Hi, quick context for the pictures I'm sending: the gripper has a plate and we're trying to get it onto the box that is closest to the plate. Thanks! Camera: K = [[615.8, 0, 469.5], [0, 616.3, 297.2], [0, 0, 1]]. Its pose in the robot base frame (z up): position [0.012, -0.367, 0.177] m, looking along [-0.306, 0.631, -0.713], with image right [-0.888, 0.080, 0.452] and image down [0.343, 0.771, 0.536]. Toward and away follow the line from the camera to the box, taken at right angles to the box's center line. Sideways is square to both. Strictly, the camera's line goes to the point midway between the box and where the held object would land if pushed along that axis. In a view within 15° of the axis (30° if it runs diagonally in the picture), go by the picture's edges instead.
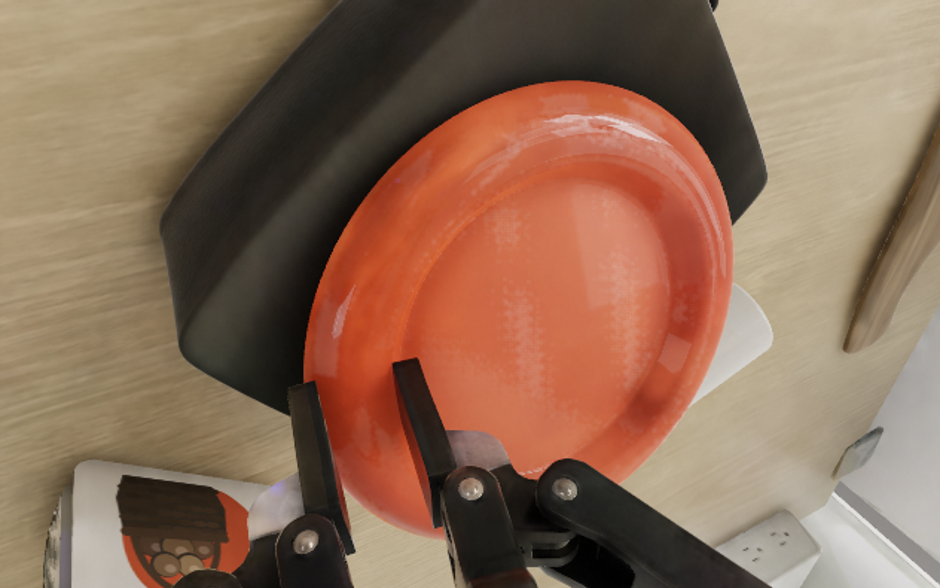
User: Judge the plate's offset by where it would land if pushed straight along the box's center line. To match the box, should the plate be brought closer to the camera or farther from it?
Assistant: Closer
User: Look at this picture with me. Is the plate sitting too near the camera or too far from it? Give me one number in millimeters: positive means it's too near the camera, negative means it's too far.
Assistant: -12.0 mm
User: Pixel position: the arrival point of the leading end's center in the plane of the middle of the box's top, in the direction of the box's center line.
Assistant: (516, 303)
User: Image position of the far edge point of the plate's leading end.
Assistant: (654, 432)
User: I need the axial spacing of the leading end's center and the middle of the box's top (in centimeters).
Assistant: 1.74 cm
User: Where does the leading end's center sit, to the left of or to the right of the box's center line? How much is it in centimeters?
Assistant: Left, 1.40 cm
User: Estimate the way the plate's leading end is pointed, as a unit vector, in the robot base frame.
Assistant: [0.02, 0.21, -0.98]
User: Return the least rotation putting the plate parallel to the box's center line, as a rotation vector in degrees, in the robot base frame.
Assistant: [-12, 1, 0]
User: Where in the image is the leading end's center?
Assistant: (544, 334)
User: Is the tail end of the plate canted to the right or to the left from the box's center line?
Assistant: Right
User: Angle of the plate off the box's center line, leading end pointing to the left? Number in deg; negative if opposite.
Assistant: 8
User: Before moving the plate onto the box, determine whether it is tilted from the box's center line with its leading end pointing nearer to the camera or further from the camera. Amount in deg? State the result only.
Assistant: Further, 10°
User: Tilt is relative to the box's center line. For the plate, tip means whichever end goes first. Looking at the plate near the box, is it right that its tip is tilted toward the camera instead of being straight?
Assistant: No
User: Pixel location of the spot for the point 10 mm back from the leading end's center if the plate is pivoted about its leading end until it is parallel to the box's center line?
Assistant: (562, 353)
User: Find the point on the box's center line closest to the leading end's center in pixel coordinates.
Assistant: (560, 283)
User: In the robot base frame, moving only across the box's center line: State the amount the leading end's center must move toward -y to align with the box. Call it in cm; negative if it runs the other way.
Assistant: 1.77
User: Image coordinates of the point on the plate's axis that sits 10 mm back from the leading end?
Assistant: (563, 347)
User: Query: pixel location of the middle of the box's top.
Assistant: (529, 254)
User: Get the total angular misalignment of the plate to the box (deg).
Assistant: 12°
